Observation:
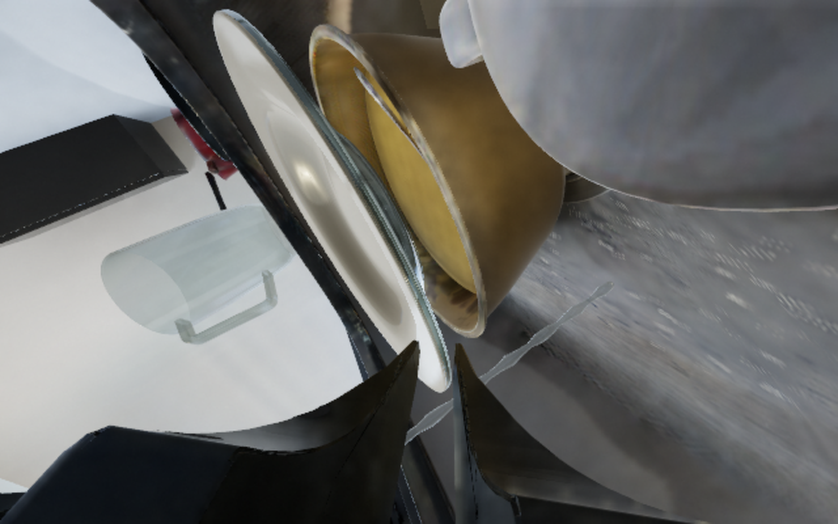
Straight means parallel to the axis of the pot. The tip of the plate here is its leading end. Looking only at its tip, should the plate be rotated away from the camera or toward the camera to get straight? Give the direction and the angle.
Toward the camera, 7°
